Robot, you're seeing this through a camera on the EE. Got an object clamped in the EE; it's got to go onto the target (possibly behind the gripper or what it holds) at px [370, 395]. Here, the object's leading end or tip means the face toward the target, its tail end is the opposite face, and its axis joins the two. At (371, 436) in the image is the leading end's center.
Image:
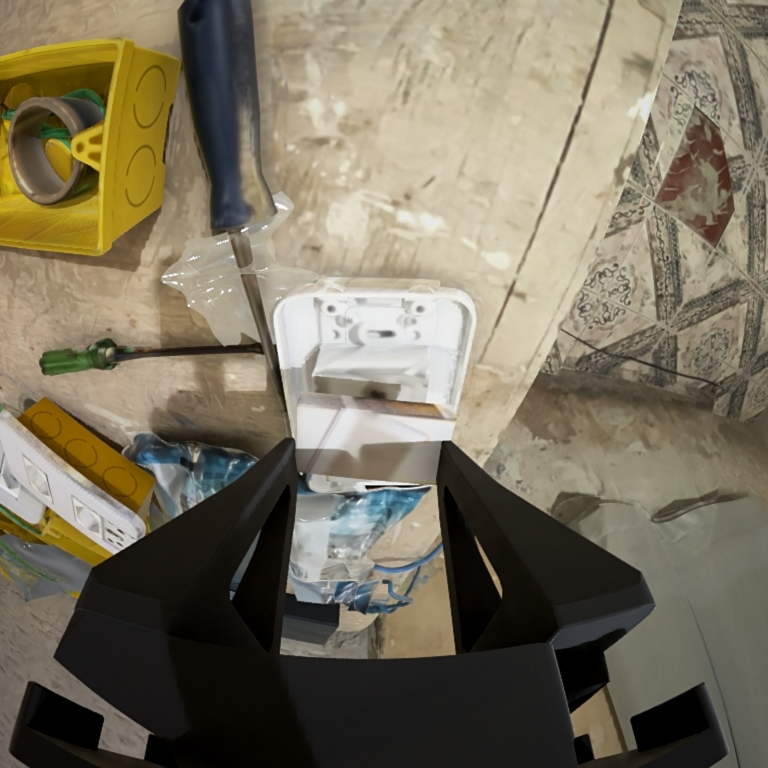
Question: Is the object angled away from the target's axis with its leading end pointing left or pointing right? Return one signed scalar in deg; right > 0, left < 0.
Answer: -1

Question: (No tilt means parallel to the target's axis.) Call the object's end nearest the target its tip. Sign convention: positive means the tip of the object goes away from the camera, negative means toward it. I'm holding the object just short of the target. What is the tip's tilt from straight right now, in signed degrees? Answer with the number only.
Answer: 13

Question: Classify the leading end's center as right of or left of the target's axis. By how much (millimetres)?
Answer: Right, 1 mm

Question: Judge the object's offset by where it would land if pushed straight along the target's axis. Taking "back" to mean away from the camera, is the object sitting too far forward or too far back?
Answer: too far forward

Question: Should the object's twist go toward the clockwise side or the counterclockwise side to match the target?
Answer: counterclockwise

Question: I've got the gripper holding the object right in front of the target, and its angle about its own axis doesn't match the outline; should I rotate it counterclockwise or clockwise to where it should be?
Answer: Rotate it 6° counterclockwise.

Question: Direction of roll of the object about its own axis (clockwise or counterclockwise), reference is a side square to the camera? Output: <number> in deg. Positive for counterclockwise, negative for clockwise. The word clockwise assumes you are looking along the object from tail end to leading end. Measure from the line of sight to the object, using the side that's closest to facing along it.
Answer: -7

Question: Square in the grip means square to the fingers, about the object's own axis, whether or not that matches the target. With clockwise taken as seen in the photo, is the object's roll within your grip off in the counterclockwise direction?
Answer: No

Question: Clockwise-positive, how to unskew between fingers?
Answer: -6°

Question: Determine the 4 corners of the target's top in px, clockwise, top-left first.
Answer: (310, 371), (431, 373), (424, 417), (315, 415)

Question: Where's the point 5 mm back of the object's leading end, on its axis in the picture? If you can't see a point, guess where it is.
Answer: (371, 445)

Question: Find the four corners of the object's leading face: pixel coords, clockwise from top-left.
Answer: (299, 389), (452, 405), (434, 475), (297, 463)

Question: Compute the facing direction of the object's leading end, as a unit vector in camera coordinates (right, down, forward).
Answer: [-0.04, -0.44, 0.90]

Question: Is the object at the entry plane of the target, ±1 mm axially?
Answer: No

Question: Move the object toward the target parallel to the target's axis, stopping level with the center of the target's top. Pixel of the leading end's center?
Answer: (372, 371)

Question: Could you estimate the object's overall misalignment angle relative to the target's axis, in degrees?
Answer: 13 degrees
